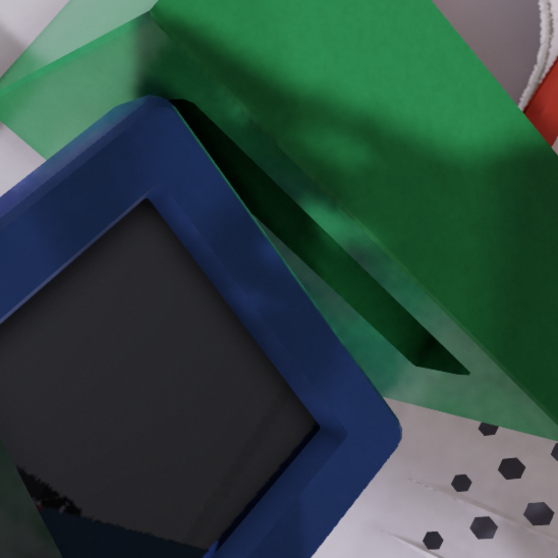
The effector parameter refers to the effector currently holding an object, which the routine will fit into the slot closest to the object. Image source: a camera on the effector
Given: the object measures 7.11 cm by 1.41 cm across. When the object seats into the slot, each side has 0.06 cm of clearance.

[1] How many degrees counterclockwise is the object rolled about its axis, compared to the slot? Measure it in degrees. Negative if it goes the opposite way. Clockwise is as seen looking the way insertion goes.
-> +1
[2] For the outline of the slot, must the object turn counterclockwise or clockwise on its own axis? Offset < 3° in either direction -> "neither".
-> neither
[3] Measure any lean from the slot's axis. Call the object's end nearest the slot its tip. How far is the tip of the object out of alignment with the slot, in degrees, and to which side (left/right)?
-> 11 degrees, right
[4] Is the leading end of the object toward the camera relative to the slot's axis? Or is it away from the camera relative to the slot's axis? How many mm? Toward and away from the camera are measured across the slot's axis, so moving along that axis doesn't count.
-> Toward, 2.0 mm
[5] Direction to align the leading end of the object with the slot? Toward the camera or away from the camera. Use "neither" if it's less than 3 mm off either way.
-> neither
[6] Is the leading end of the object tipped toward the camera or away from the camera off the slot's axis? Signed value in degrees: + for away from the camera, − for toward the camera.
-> +4
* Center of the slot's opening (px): (316, 250)
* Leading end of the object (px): (276, 269)
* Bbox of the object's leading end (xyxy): [130, 84, 415, 433]
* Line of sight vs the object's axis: 68°
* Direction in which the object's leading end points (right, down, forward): [0.66, -0.61, 0.43]
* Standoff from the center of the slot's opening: 7.3 mm
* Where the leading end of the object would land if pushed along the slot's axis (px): (299, 234)
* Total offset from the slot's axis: 4.3 mm
